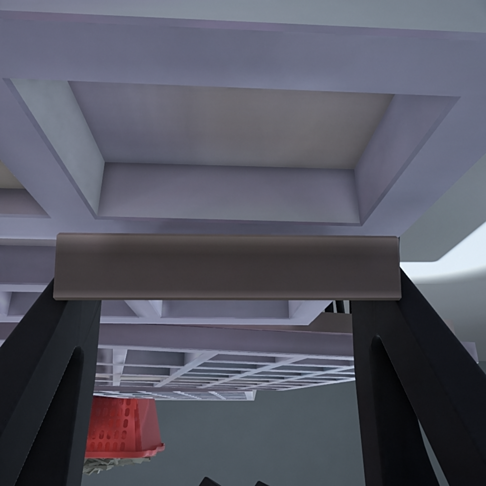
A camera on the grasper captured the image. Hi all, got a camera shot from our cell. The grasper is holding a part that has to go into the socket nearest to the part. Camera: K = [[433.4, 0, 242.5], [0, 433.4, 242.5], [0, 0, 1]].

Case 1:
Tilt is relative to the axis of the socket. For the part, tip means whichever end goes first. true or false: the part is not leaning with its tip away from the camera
true

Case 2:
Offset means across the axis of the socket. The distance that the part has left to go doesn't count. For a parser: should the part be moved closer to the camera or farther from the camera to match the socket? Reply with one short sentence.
It should be moved closer to the camera.

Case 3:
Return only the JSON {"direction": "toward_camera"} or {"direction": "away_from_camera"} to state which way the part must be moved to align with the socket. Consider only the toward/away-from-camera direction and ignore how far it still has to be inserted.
{"direction": "toward_camera"}

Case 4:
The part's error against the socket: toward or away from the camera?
Away
